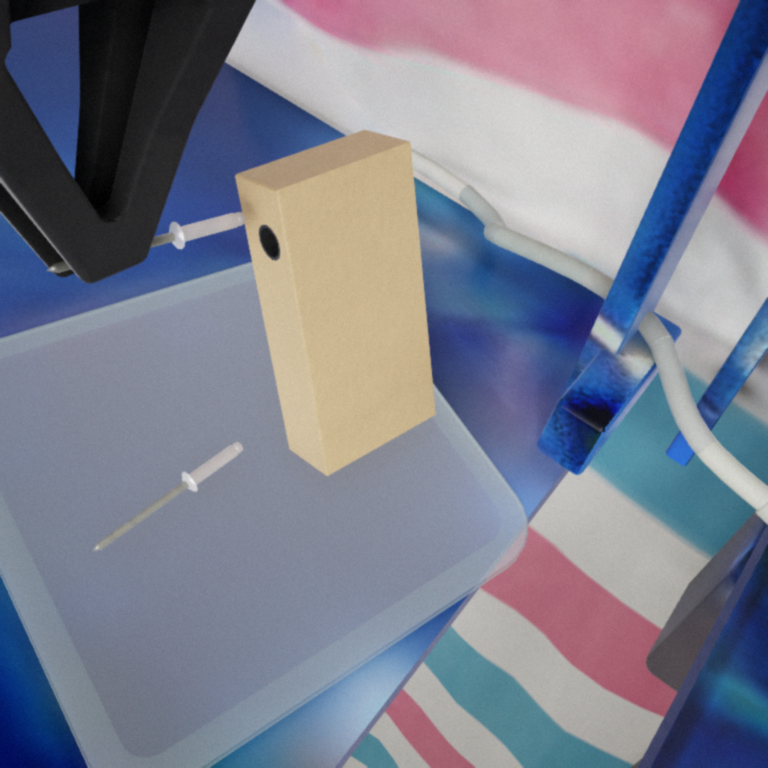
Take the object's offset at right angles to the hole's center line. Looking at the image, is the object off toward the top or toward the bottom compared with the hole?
It's off toward the top of the image.

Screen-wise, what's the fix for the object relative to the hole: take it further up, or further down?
Take it further down on the screen.

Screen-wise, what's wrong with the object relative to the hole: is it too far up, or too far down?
It's too far up on the screen.

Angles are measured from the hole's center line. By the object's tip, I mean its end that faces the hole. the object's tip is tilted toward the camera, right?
no

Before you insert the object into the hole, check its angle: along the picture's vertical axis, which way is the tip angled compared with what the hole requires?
Down

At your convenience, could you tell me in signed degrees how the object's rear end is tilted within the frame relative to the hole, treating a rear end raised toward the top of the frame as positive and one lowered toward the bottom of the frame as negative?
+4.7°
